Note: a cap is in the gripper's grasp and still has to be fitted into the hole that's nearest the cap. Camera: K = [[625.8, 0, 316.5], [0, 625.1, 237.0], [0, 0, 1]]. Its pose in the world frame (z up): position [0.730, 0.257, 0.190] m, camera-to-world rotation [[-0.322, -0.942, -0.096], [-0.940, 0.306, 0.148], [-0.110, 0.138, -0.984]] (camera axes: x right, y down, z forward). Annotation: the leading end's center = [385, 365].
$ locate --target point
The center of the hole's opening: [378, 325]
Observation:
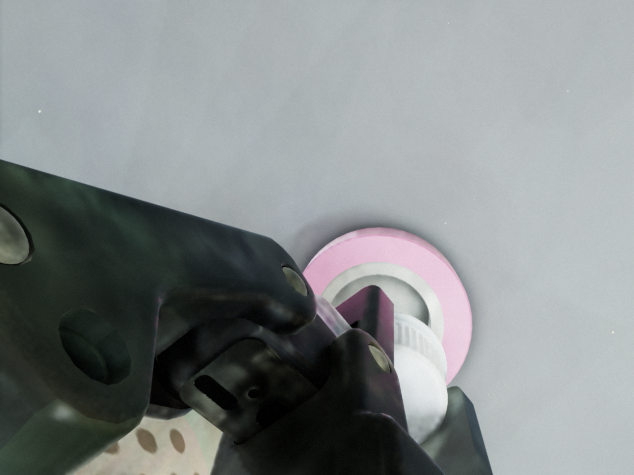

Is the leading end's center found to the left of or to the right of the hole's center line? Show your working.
Leading end at [385, 365], hole at [378, 325]
Gap along the axis ≈ 32.4 mm
Pushed straight in, it lands at [385, 326]
Its miss has a component of 7.7 px to the right
Scale that way ≈ 3.58 px/mm
Offset = 7.7 / 3.58 = 2.2 mm
Answer: Right
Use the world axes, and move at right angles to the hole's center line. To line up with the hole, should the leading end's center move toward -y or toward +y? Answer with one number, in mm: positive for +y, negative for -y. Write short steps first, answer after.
Move to the right ≈ -2.2 mm, along [-0.34, -0.94, 0.00]
Move away from the viewer ≈ -0.1 mm, along [-0.94, 0.34, 0.00]
y: -2.2 × -0.94 + -0.1 × 0.34 = 2.0 mm
Answer: 2.0
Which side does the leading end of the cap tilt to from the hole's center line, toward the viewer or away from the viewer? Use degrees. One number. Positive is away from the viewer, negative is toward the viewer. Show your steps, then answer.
If it were straight, the cap would be seen about 19° from end-on
It's seen about 27° from end-on
Its tail end leans 27 - 19 = 8° away from the viewer, so its leading end points toward the viewer
Answer: -8
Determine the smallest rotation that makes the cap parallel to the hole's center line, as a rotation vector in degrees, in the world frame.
[3, 7, 0]
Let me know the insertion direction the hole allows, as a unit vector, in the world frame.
[0.00, 0.00, -1.00]
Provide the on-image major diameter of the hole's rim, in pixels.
105 px
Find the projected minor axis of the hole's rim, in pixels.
101 px
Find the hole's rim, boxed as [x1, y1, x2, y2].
[326, 274, 430, 375]
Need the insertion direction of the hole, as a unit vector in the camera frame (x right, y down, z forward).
[0.11, -0.14, 0.98]
